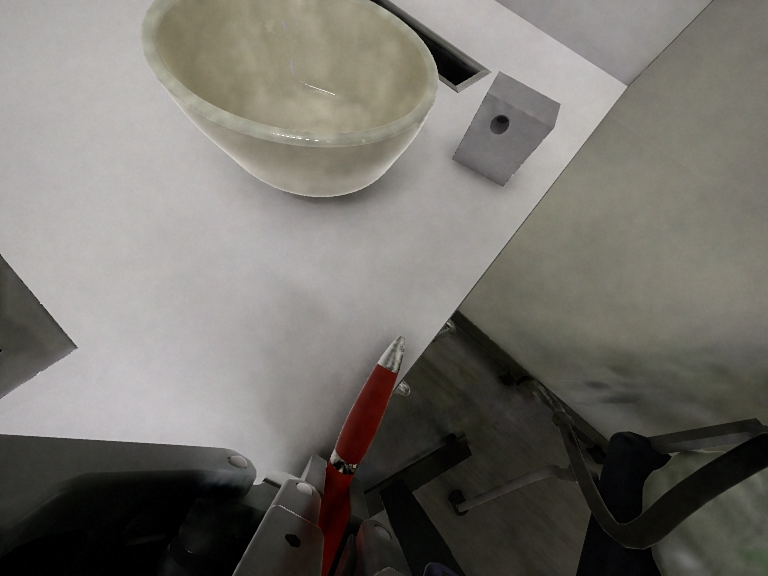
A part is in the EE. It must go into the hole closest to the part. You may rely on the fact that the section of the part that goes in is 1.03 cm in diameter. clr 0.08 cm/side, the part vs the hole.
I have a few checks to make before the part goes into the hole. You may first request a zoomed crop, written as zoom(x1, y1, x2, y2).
zoom(280, 70, 740, 530)
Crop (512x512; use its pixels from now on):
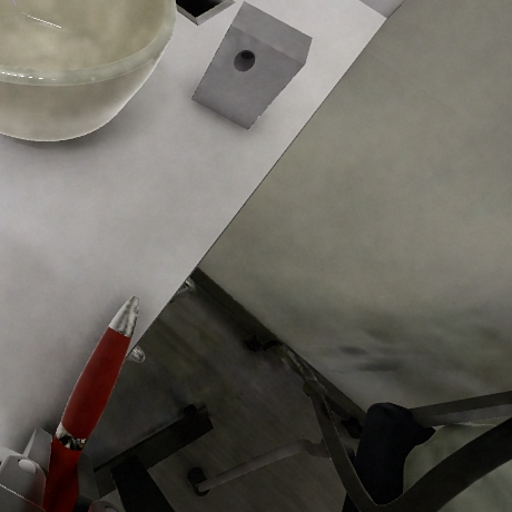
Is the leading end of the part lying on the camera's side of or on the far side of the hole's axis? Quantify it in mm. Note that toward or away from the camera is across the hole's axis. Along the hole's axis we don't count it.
far side, 12 mm
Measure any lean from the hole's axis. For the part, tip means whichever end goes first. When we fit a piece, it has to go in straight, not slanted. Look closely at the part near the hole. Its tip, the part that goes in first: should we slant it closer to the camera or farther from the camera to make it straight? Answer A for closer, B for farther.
B
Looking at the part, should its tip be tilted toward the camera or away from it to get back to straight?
away
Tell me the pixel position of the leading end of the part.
(135, 297)
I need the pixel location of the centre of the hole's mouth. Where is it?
(244, 61)
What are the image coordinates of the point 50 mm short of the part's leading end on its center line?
(77, 423)
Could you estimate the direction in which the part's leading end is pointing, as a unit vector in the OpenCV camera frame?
[0.44, -0.87, 0.20]
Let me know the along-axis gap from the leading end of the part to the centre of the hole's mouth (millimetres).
159 mm
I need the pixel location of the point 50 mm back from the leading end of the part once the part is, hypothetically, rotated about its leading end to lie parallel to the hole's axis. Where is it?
(72, 434)
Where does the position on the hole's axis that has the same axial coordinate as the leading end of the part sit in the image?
(139, 289)
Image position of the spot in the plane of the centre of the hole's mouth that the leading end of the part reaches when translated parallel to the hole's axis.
(235, 81)
